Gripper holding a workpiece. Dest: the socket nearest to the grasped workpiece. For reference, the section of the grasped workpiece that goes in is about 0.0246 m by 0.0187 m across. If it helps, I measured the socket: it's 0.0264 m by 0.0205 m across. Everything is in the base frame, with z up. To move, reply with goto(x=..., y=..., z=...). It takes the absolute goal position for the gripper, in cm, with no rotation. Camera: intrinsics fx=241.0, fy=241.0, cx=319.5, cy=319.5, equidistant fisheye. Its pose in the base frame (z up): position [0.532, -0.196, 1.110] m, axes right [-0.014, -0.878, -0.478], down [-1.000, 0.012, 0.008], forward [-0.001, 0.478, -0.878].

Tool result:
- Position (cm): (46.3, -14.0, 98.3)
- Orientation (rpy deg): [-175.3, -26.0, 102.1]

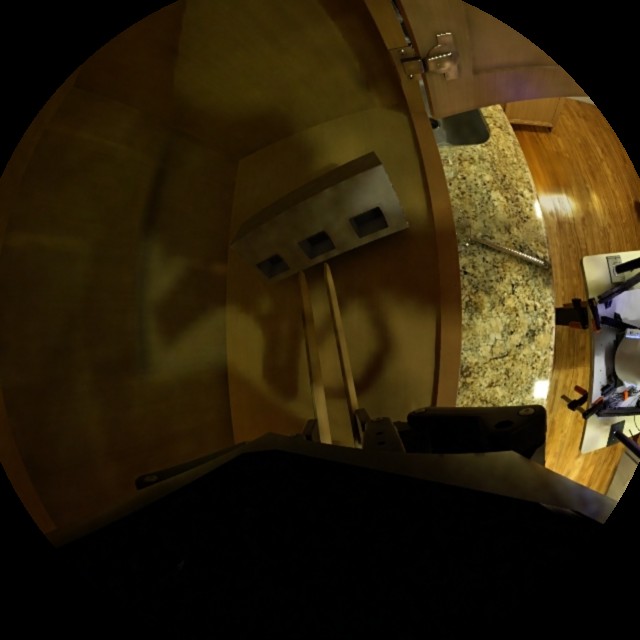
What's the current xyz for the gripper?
(46.3, -14.0, 98.3)
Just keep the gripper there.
goto(x=46.3, y=-14.0, z=98.3)
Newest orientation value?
[-175.3, -26.0, 102.1]
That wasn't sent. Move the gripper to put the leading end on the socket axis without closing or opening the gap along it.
goto(x=47.1, y=-14.6, z=99.1)
